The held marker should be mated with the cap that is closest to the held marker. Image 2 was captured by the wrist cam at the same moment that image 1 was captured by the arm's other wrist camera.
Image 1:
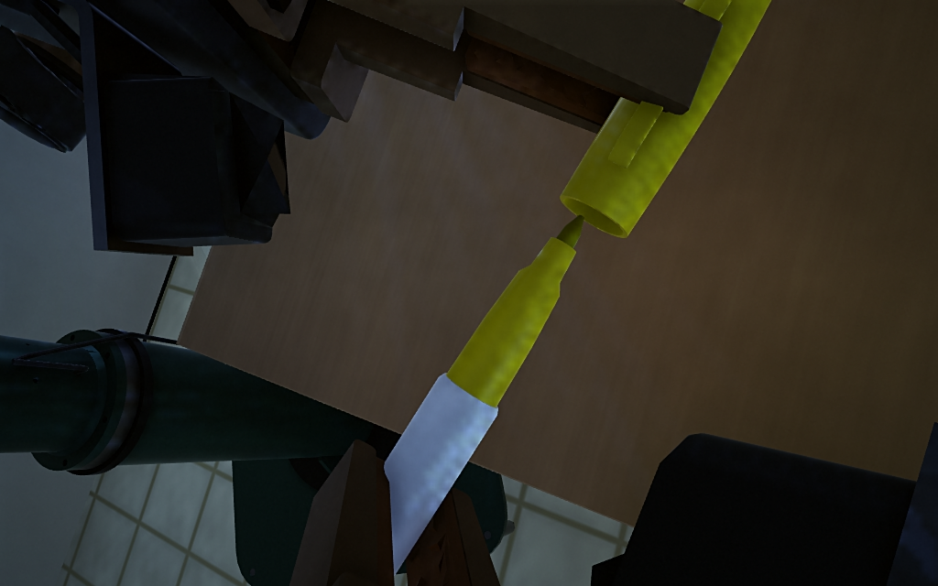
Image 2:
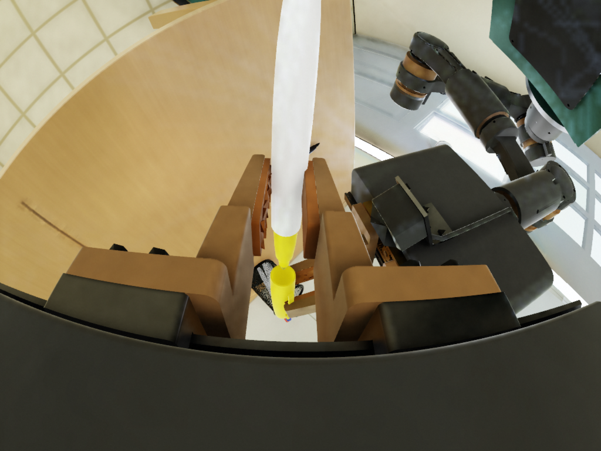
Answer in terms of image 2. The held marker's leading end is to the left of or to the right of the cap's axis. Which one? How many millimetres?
0 mm
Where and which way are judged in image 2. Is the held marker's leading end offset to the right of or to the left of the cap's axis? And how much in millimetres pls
0 mm
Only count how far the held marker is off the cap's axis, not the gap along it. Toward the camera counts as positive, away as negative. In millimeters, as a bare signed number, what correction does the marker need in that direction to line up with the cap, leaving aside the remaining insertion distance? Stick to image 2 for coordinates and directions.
4
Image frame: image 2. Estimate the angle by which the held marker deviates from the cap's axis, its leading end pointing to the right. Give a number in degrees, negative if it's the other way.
-1
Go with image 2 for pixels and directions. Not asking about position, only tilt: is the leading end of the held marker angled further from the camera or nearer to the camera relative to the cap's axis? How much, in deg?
Further, 1°
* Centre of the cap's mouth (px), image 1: (593, 217)
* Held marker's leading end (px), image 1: (581, 216)
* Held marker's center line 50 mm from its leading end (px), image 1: (427, 458)
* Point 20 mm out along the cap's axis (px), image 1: (529, 317)
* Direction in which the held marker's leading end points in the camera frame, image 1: [0.54, -0.84, 0.02]
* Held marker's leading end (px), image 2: (283, 268)
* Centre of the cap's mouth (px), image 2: (282, 275)
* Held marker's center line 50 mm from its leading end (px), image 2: (287, 202)
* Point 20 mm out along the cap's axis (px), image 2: (283, 253)
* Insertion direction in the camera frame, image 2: [-0.06, 0.65, 0.76]
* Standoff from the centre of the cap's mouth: 0 mm
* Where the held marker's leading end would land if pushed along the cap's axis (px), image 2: (283, 269)
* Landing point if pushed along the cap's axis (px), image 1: (582, 215)
